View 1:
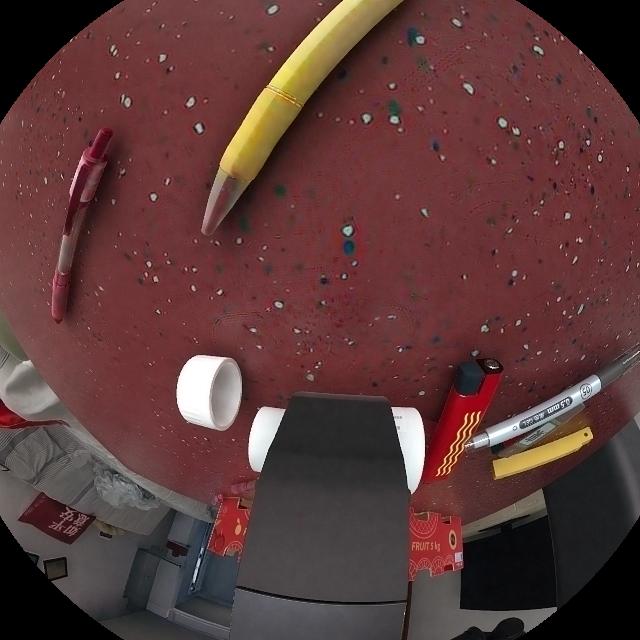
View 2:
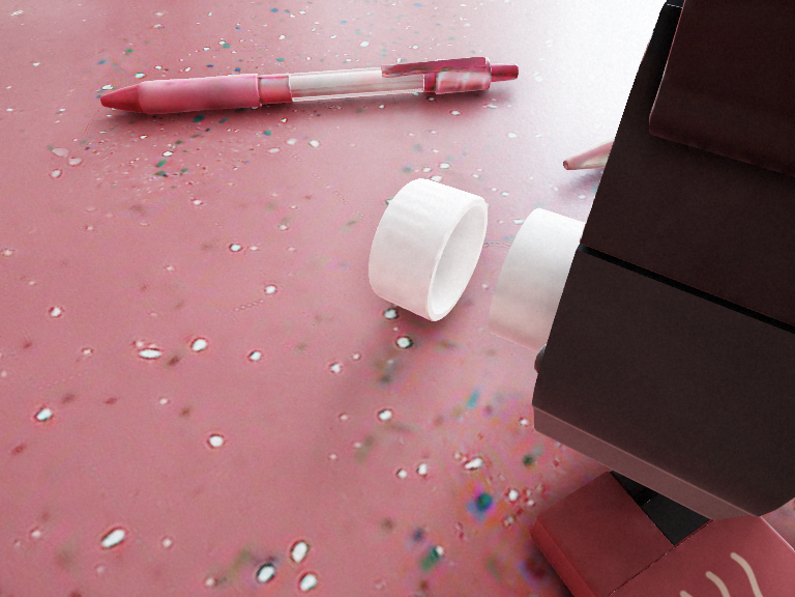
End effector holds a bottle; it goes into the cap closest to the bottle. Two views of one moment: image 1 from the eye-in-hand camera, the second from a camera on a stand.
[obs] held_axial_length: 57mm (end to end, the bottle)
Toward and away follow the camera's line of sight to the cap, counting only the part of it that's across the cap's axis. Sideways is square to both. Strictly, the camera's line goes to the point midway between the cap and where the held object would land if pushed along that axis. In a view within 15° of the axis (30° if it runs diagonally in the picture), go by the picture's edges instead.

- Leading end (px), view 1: (261, 439)
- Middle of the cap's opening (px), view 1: (227, 394)
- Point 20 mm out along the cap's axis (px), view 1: (273, 401)
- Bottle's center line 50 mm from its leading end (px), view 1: (394, 451)
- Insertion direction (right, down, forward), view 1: [-0.99, -0.05, 0.12]
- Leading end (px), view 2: (516, 272)
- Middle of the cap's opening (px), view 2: (458, 260)
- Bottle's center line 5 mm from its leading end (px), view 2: (540, 280)
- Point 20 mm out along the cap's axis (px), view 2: (540, 293)
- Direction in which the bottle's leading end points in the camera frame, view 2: [-0.86, -0.36, 0.36]
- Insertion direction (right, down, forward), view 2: [-0.86, -0.37, 0.36]
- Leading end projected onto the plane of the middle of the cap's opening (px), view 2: (442, 243)
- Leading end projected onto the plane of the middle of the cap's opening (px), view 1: (223, 431)
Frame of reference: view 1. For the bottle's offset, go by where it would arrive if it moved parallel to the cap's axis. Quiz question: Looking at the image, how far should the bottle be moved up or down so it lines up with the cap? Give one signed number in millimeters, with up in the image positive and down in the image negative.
+15.4 mm
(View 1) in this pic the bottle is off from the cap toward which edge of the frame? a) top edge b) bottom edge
b
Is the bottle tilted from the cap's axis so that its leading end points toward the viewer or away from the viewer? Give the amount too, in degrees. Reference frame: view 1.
Away, 0.9 degrees
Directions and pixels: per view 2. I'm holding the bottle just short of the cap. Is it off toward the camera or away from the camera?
It's off toward the camera.
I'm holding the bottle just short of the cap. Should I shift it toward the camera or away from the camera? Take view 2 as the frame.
I should shift it away from the camera.
